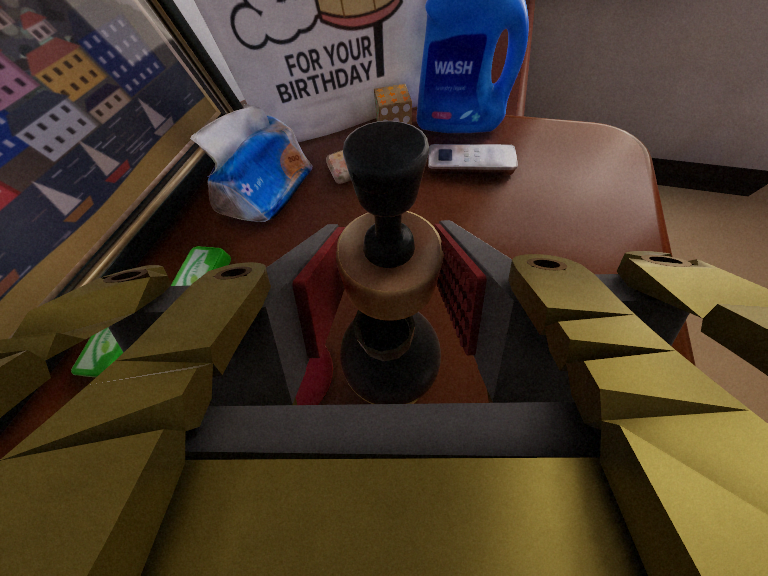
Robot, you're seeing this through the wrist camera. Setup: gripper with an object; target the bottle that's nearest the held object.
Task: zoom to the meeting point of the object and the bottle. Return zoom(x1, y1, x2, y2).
zoom(230, 120, 540, 430)
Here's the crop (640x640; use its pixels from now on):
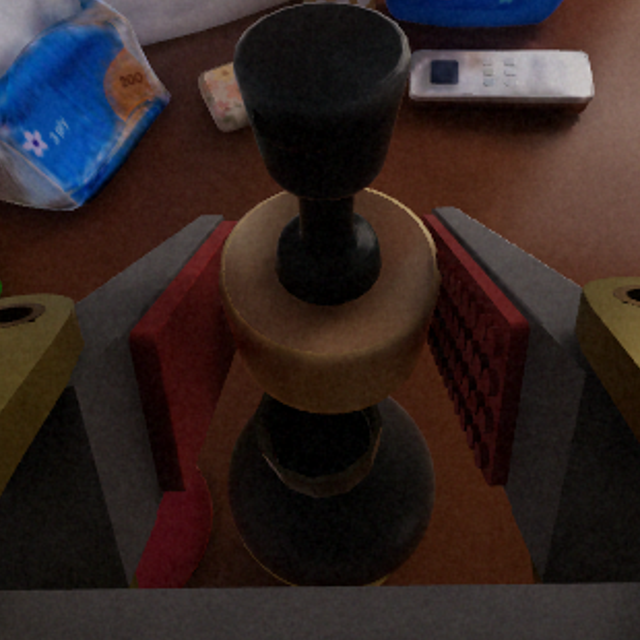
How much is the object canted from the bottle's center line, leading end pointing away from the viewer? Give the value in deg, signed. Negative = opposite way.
-2
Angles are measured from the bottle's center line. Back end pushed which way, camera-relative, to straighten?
Toward the camera.
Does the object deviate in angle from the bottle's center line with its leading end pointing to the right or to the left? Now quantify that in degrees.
left, 2°
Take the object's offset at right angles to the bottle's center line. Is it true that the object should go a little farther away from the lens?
No
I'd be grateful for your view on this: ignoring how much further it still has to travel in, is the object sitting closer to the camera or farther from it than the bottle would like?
farther
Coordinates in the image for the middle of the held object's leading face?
[330, 330]
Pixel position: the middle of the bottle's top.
[317, 419]
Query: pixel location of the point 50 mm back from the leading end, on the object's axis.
[323, 112]
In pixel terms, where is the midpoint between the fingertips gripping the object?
[328, 270]
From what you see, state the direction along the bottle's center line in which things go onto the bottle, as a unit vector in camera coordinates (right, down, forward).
[0.07, 0.44, 0.89]
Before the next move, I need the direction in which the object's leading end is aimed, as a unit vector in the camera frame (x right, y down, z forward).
[0.04, 0.48, 0.87]
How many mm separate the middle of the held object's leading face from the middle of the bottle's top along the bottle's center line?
31.7 mm
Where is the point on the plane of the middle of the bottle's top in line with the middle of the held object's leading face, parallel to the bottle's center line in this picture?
[336, 388]
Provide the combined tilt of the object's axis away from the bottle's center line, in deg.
3°
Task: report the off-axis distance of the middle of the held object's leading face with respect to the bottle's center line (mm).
9.5 mm
